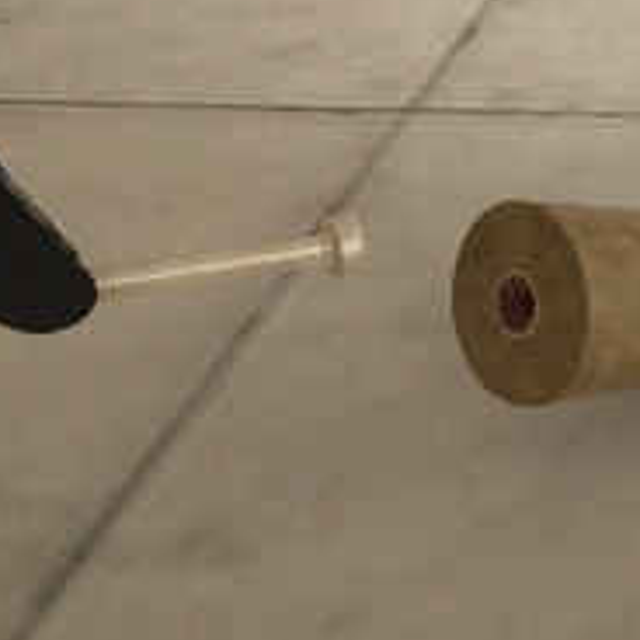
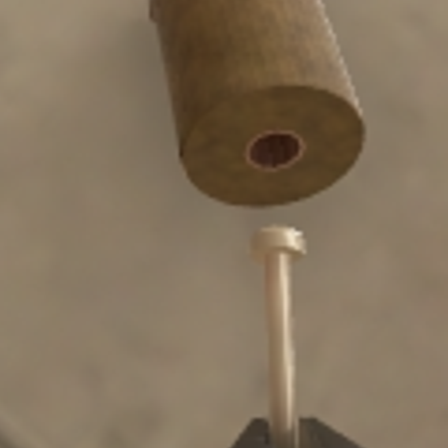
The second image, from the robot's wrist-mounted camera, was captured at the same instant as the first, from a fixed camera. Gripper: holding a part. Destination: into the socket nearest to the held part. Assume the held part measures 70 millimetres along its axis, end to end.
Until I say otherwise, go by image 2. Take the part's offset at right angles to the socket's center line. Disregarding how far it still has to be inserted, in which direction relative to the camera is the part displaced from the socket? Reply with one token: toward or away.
toward
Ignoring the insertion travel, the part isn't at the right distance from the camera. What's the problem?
It's too close to the camera.
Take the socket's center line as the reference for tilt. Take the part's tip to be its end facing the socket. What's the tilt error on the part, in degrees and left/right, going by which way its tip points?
10° right
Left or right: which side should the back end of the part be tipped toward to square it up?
Right
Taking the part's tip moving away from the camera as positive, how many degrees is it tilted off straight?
-13°
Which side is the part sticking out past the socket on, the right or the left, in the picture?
left
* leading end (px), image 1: (360, 244)
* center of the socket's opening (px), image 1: (515, 304)
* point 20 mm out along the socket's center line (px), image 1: (390, 309)
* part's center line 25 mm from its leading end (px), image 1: (124, 279)
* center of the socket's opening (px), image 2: (274, 150)
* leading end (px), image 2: (275, 234)
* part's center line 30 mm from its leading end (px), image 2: (283, 433)
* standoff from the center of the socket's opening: 22.9 mm
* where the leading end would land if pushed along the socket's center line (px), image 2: (248, 123)
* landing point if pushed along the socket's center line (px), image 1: (508, 247)
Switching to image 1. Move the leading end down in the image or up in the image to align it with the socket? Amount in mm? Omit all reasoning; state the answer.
down, 8.5 mm
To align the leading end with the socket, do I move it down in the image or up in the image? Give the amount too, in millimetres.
down, 8.5 mm
